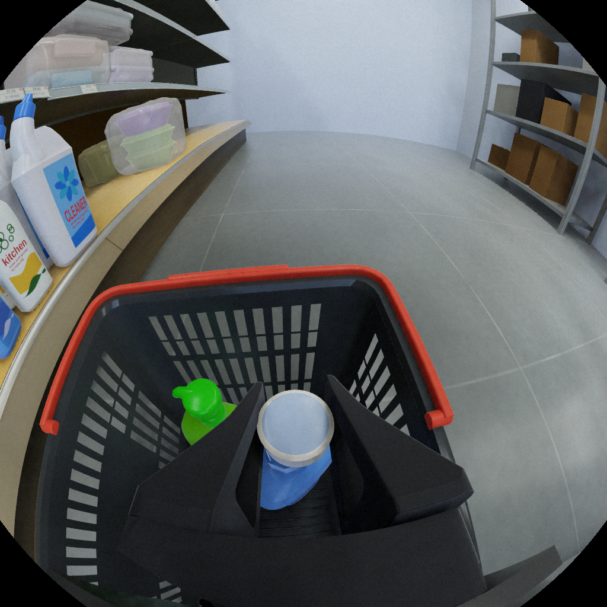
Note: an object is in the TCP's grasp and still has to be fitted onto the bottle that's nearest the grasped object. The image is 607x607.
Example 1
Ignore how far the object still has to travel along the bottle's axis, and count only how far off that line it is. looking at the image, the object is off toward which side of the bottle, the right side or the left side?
the right side
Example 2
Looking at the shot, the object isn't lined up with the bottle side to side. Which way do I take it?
Left
